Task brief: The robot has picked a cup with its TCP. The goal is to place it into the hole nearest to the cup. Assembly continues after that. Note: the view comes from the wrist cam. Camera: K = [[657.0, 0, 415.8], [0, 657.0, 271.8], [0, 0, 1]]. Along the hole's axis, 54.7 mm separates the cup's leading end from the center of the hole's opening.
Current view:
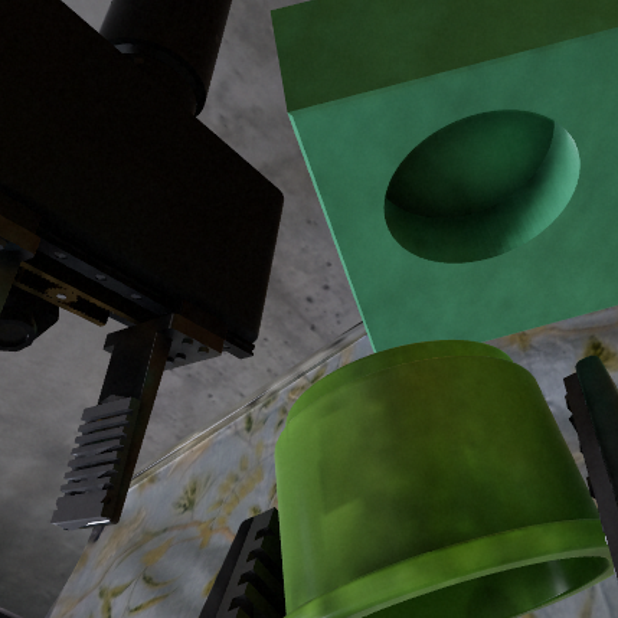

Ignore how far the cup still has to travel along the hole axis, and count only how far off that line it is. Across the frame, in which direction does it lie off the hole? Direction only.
left

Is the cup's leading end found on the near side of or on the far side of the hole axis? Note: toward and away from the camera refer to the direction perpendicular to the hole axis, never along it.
near side

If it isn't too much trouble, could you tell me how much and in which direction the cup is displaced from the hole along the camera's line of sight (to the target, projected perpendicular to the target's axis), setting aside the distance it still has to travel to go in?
18.2 mm toward the camera

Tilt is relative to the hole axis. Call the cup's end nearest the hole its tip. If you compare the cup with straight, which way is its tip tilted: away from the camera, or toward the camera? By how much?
Toward the camera, 4.0 degrees

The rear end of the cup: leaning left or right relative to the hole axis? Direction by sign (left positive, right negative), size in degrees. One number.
-0.7
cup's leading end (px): (403, 402)
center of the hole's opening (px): (483, 195)
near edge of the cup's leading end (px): (370, 352)
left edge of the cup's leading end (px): (293, 440)
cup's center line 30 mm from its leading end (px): (457, 603)
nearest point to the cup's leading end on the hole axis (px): (570, 399)
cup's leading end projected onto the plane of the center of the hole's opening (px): (348, 178)
